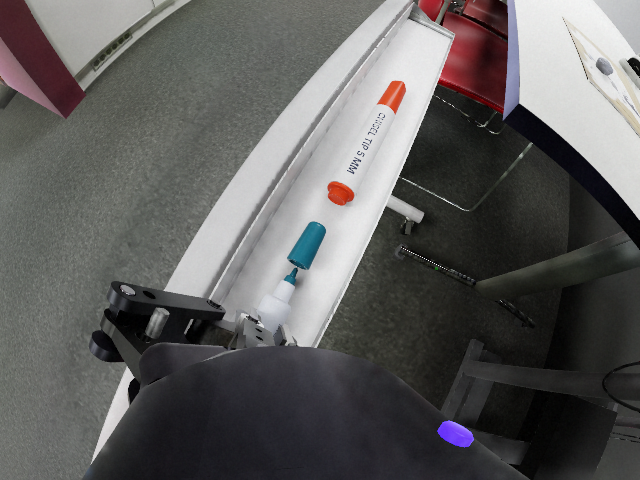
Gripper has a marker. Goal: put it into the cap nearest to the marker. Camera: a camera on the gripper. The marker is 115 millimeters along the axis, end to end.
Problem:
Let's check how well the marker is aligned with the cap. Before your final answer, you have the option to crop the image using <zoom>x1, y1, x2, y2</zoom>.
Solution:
<zoom>240, 220, 340, 320</zoom>
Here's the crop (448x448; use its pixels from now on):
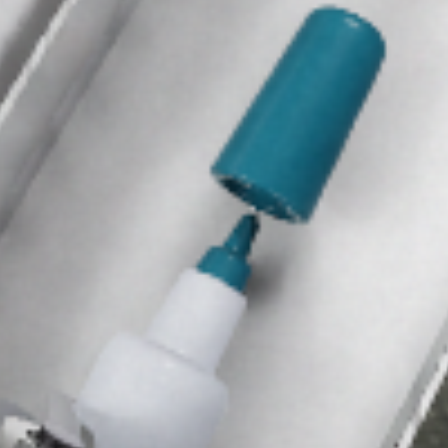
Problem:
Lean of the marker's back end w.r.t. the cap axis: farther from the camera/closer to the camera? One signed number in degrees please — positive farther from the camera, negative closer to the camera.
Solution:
-2.4
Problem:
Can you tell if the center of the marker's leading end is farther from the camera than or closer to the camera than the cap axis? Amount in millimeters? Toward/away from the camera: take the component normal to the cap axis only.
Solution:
Hard to tell from this view: probably between 8.0 mm closer and 8.0 mm farther. I'd look again from closer, or from another side.
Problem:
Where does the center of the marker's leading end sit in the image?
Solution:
[257, 209]
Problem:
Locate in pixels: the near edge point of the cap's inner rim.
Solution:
[260, 193]
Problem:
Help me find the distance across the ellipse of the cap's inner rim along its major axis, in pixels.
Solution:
82
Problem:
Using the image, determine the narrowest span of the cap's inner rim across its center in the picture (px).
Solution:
14
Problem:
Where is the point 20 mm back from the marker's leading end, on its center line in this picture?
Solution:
[190, 333]
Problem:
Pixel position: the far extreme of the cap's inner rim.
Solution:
[253, 206]
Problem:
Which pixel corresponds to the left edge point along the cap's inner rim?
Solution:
[221, 180]
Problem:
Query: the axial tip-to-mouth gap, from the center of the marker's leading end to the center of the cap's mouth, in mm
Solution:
1.2
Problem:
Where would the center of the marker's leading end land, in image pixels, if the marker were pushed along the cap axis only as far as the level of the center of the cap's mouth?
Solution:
[261, 202]
